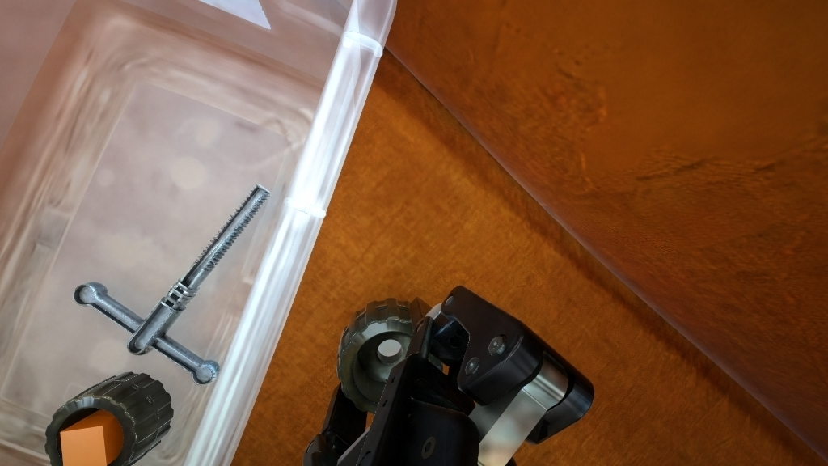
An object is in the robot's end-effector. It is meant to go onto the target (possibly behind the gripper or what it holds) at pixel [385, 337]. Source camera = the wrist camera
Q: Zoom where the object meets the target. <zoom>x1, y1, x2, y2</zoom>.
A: <zoom>320, 260, 490, 430</zoom>
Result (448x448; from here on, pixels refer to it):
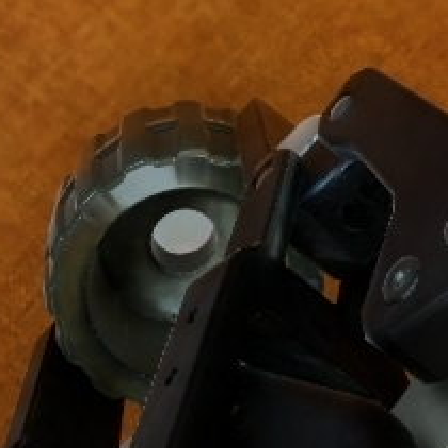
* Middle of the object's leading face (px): (182, 222)
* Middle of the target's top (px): (171, 203)
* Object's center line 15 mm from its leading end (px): (185, 252)
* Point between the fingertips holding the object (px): (183, 233)
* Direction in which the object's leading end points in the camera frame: [-0.12, -0.09, 0.99]
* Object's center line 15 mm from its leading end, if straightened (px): (177, 246)
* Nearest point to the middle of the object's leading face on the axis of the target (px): (169, 211)
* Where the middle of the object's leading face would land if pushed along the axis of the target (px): (183, 214)
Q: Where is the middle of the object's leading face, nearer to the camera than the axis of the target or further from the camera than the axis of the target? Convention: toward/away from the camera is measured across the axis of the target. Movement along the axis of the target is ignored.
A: Further
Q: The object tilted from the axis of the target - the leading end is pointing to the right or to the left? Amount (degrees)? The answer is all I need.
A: 7° left
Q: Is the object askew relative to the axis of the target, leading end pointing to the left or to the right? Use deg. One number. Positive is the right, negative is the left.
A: -7
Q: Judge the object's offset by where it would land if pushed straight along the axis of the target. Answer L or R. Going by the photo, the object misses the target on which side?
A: R
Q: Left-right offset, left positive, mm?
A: -3.6 mm
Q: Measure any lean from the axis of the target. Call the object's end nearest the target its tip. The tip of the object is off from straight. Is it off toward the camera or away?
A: toward
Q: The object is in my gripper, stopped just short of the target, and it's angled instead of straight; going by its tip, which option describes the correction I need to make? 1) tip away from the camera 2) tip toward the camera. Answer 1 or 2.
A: 1
